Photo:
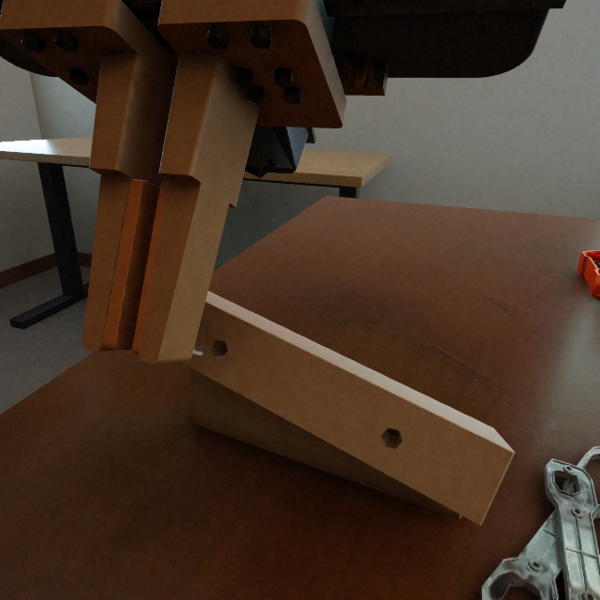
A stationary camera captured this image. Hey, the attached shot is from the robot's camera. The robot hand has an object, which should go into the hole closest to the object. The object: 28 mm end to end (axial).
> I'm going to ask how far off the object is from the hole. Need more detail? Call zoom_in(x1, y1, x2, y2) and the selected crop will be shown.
zoom_in(150, 310, 250, 410)
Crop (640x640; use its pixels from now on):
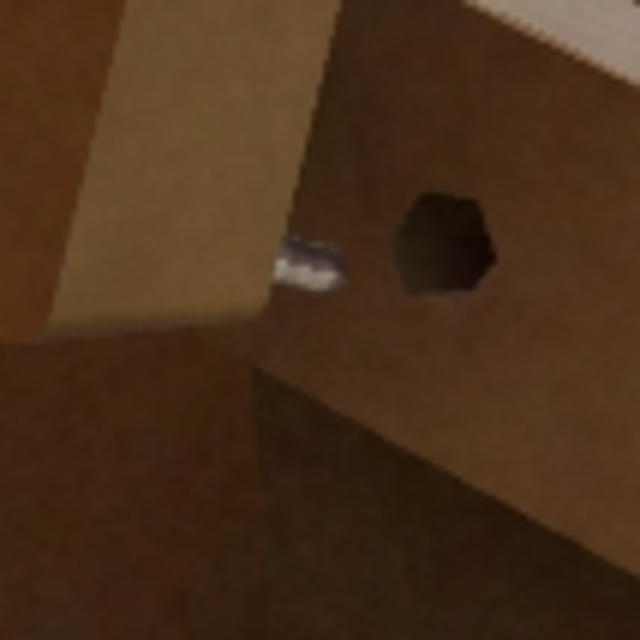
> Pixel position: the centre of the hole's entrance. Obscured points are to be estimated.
(442, 248)
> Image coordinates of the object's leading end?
(327, 272)
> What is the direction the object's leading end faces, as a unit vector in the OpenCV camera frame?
[0.25, 0.22, 0.94]
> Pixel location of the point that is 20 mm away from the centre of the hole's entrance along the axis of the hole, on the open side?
(229, 254)
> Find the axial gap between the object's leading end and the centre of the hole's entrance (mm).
15
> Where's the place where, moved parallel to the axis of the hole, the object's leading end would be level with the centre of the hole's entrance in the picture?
(478, 266)
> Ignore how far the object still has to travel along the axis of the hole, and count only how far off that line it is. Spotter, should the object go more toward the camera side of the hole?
No
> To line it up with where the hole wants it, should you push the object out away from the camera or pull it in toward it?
Push out
